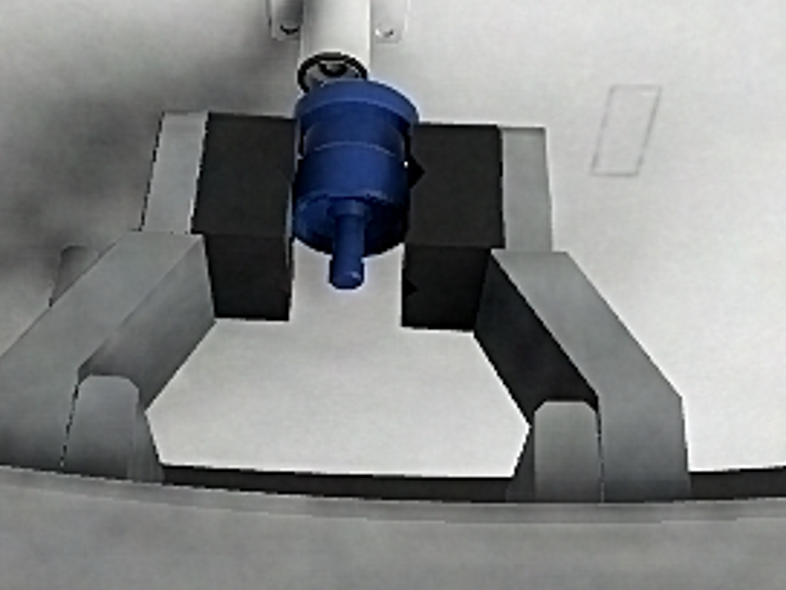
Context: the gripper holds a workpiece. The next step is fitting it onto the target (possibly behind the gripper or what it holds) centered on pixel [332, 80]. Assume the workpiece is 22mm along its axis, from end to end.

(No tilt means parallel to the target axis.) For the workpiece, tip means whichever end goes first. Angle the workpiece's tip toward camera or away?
away

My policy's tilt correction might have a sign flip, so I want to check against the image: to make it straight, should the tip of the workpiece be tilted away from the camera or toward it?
The tip should be tilted away from the camera.

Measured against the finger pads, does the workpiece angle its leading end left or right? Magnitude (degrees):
0 deg
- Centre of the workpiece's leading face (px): (355, 118)
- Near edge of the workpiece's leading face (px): (358, 76)
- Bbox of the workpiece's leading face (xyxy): [292, 76, 419, 156]
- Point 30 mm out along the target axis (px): (321, 291)
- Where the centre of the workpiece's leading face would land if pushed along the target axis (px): (357, 81)
